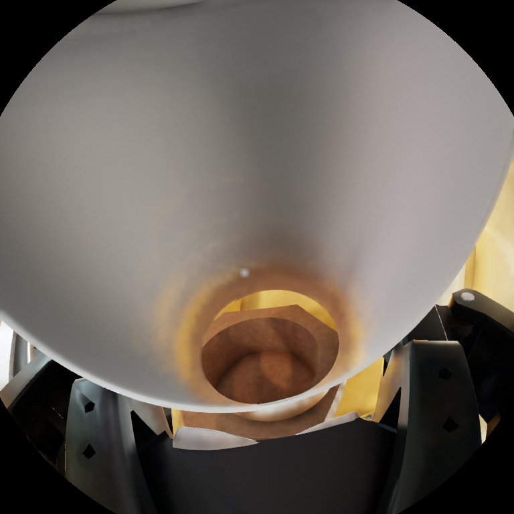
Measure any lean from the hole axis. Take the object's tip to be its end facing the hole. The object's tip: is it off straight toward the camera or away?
Away, by 23°.
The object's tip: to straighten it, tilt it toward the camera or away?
Toward, by 23°.
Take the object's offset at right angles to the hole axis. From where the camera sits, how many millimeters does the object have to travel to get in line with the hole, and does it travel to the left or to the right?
9 mm, to the left
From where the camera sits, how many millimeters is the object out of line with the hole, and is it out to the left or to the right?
9 mm, to the right
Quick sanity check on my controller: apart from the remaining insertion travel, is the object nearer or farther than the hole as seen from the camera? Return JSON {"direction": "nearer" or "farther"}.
{"direction": "nearer"}
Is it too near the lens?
Yes
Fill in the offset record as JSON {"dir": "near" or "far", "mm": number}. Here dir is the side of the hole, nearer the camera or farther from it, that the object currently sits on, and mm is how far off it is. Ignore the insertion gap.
{"dir": "near", "mm": 11}
